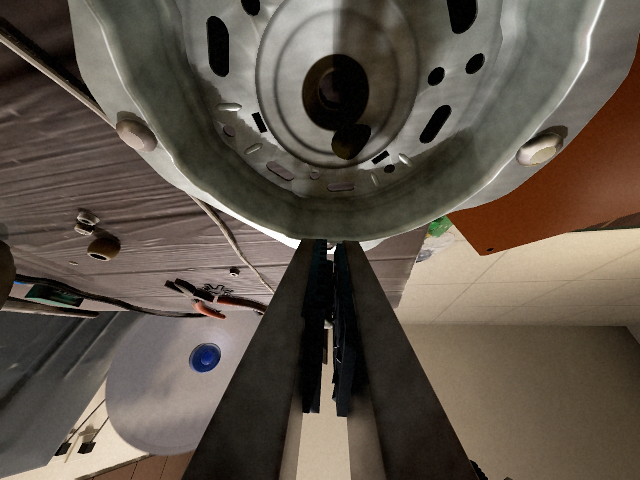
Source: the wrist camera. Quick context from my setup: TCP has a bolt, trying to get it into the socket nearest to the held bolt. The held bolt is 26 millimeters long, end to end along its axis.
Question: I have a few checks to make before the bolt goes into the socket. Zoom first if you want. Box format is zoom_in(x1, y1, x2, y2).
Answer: zoom_in(290, 240, 400, 350)
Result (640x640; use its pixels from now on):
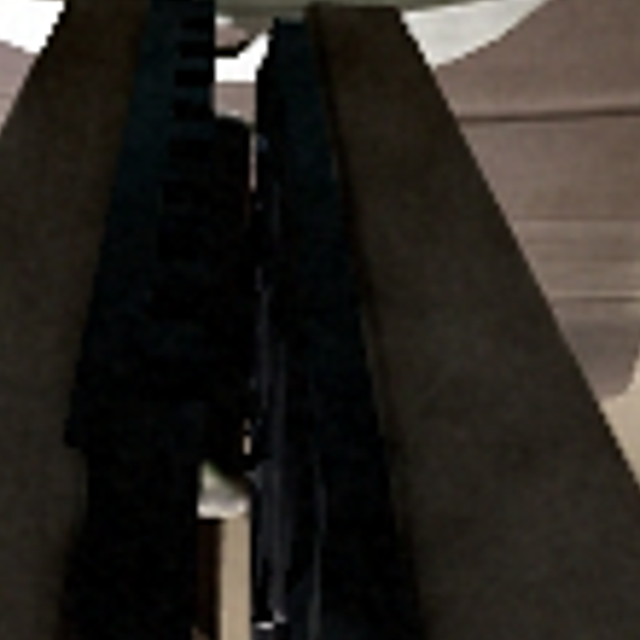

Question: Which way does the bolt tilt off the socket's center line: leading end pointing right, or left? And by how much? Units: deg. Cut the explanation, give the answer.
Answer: right, 1°

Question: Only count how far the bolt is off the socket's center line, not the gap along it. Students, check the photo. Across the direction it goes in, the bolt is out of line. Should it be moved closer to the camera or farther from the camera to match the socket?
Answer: Closer

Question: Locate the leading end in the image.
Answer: (224, 118)

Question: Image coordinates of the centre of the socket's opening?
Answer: (220, 41)

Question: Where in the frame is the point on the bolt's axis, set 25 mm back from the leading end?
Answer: (209, 489)

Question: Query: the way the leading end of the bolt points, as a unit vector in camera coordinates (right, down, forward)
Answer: [0.06, -0.85, 0.53]

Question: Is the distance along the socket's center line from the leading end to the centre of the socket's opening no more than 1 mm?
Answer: no

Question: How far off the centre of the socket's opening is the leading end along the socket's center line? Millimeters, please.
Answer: 4.7 mm

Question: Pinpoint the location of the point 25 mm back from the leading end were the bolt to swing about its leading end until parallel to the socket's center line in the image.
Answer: (214, 487)

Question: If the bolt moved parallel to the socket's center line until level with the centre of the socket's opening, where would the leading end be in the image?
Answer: (226, 63)

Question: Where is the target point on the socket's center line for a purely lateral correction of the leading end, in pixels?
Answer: (218, 98)
